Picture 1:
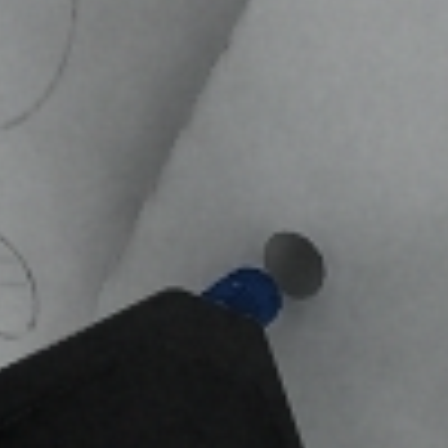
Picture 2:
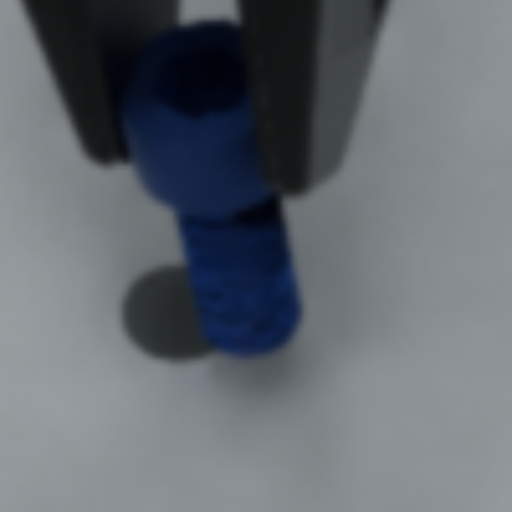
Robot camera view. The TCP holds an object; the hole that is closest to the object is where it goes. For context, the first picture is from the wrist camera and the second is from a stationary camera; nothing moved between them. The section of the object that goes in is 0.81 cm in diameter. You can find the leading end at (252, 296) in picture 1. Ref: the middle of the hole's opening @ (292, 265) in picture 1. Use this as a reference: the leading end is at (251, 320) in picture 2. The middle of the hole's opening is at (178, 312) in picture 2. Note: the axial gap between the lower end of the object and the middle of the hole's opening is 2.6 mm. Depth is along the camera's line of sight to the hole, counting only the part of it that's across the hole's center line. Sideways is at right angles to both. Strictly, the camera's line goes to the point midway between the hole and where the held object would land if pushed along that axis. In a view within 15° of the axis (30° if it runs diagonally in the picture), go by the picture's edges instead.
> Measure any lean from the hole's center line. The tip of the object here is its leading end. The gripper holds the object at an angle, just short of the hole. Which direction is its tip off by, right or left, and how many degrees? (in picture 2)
Right, 9 degrees
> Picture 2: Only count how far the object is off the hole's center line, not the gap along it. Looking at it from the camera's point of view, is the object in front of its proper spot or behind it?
front
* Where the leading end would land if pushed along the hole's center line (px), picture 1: (263, 288)
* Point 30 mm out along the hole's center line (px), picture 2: (184, 88)
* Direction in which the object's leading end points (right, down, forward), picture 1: [0.41, -0.22, 0.88]
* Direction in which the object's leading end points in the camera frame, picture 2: [0.11, 0.68, 0.72]
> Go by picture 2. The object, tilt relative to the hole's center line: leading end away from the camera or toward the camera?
Toward
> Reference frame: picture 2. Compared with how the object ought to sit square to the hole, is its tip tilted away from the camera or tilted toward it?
Toward it
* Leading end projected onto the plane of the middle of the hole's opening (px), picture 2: (250, 338)
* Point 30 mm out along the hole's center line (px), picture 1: (138, 373)
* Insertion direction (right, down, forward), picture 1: [0.55, -0.29, 0.78]
